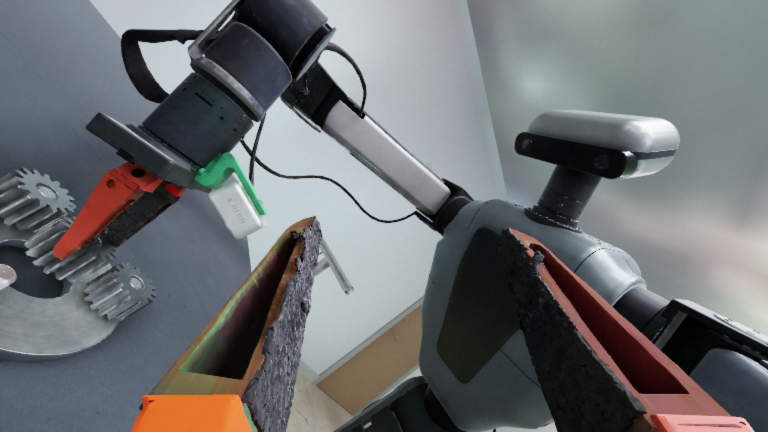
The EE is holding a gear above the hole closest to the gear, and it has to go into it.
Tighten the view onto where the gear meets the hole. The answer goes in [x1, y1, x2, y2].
[0, 220, 140, 360]
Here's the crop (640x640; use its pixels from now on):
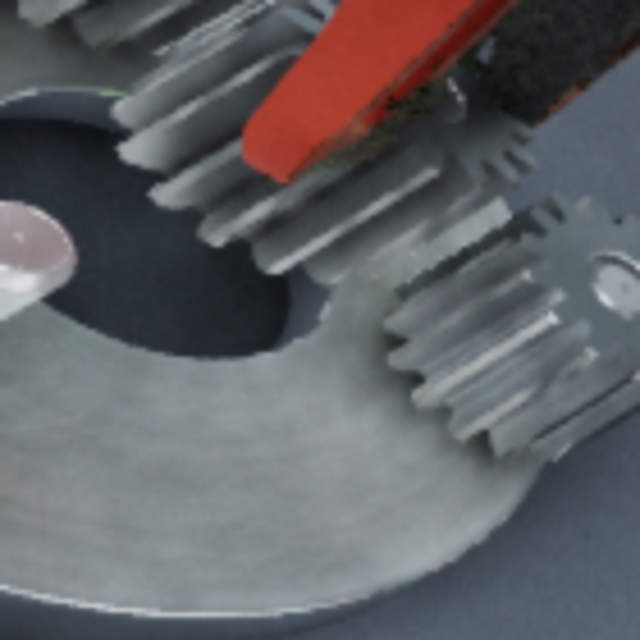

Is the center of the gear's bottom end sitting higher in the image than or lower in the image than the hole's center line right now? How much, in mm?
Lower, 2.1 mm

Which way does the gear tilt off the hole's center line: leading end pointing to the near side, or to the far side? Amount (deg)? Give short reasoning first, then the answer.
If it were straight, the gear would be seen about 57° from end-on
It's seen about 62° from end-on
Its rear end leans 62 - 57 = 5° to the far side, so its leading end points to the near side
Answer: Near side, 5°

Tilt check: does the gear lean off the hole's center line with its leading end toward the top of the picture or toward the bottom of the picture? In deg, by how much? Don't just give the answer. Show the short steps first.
Leading end at (263, 181)
10 mm back along its center line: (326, 142)
If it were straight, that would be at (325, 145)
The difference has a component of 1.8 px toward the top of the picture
At about 7.12 px/mm, that's 1.8 / 7.12 = 0.3 mm
Its rear end leans asin(0.3 / 10) = 2° that way, so its leading end points toward the bottom of the picture
Answer: Down, 2°

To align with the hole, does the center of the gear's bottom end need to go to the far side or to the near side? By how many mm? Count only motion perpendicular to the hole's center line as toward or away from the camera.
Near side, 0.8 mm
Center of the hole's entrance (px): (163, 222)
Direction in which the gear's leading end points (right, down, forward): [-0.77, 0.59, -0.23]
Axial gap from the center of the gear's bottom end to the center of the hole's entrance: 13.2 mm
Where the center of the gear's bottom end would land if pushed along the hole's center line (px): (179, 229)
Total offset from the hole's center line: 2.2 mm
